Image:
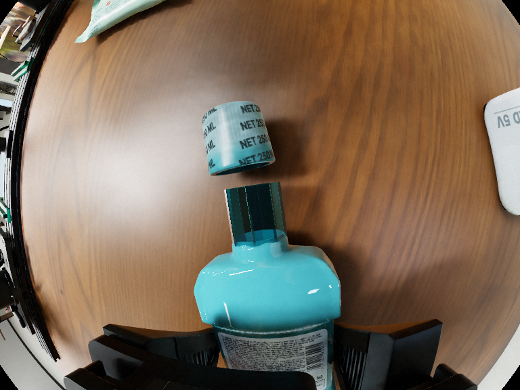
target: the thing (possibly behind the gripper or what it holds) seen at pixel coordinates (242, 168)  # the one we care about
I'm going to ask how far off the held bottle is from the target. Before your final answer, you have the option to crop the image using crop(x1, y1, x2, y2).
crop(120, 110, 400, 390)
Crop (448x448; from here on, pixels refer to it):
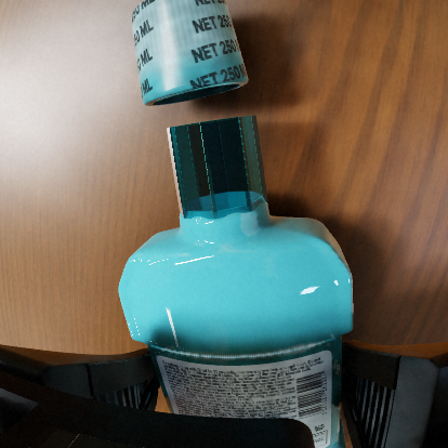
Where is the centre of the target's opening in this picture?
(196, 94)
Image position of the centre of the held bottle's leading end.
(210, 121)
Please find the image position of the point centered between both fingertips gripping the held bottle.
(248, 365)
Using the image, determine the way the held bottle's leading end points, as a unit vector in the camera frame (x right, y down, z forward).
[-0.15, -0.99, -0.03]
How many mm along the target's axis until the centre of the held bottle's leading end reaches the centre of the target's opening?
9.0 mm
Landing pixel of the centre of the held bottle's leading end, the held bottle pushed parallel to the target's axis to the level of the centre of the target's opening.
(203, 92)
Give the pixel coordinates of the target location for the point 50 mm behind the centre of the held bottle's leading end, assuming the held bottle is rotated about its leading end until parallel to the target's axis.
(244, 274)
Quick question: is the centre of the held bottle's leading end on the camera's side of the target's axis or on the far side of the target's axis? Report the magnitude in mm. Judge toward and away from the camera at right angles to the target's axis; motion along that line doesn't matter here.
Hard to tell from this view: somewhere between 6.0 mm to the camera's side and 9.0 mm to the far side. I'd look again from closer, or from another side.
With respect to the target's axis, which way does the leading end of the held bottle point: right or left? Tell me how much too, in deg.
Right, 4°
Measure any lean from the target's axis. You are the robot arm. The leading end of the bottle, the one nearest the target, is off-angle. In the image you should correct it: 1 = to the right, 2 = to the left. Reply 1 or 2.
2
